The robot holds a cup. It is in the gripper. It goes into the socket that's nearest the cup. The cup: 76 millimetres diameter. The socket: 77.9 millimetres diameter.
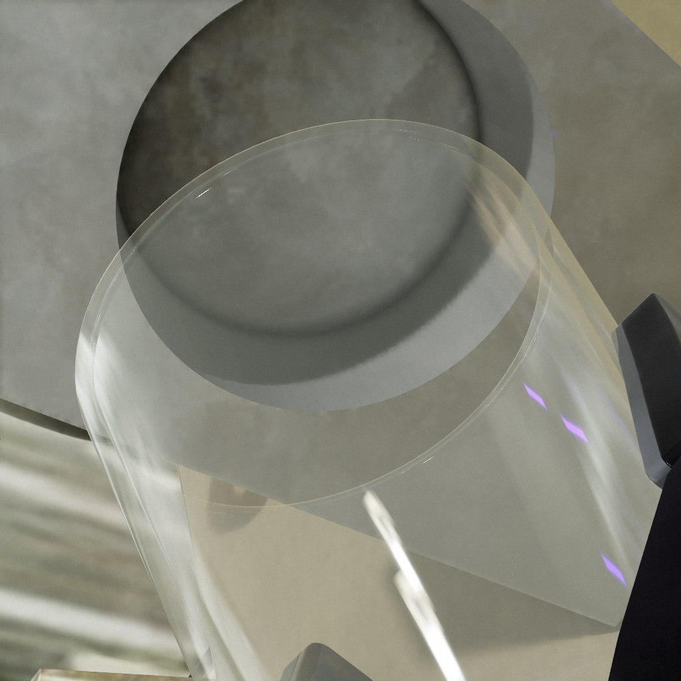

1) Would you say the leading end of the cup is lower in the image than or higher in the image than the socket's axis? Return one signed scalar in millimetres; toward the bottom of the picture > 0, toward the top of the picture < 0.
+13
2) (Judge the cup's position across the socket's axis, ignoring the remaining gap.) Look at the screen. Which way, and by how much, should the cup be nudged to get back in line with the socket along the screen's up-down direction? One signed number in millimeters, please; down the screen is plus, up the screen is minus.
-13 mm
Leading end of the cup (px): (331, 349)
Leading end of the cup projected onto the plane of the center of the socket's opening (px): (301, 292)
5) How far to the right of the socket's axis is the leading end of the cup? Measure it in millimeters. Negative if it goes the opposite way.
-9
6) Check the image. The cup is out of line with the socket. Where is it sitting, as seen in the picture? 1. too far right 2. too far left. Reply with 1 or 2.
2
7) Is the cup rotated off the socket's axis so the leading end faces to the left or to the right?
Left
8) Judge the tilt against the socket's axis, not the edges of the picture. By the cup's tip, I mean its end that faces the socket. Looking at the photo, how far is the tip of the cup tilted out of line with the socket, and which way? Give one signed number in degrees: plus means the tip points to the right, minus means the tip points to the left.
-5°
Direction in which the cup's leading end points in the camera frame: [-0.34, -0.62, 0.70]
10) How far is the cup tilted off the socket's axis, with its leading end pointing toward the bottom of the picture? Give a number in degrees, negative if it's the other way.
-13
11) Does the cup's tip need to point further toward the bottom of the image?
Yes
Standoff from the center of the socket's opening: 22 mm
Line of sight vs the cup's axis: 46°
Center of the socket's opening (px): (349, 218)
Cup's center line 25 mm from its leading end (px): (394, 468)
